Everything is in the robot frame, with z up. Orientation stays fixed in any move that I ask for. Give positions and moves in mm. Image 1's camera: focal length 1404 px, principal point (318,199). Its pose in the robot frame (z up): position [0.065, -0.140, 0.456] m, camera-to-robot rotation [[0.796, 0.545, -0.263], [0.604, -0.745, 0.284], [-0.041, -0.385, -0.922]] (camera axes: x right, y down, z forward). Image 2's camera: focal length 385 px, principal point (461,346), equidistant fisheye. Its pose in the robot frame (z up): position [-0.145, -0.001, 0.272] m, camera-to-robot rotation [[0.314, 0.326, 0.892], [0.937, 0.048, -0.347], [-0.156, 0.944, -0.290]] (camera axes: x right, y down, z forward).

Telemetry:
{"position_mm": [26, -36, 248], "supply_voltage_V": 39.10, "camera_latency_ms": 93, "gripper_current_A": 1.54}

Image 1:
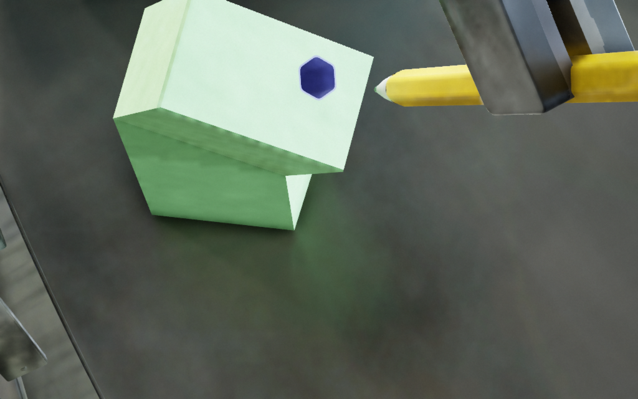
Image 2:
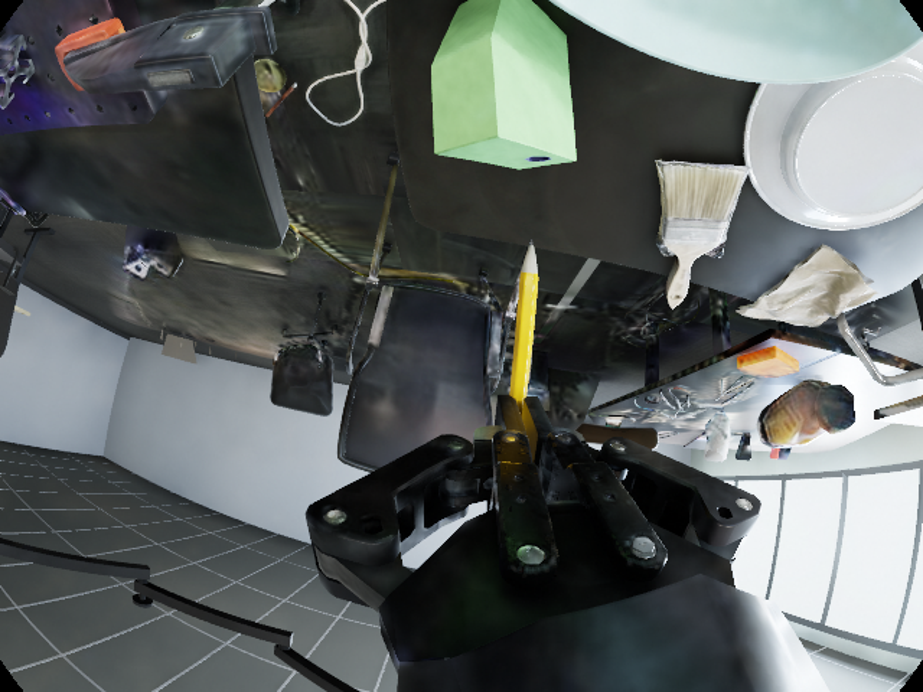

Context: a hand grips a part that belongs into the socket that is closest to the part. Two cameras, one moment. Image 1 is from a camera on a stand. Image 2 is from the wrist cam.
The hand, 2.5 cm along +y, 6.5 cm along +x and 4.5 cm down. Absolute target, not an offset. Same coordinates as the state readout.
[91, -11, 203]
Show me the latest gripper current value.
1.54 A
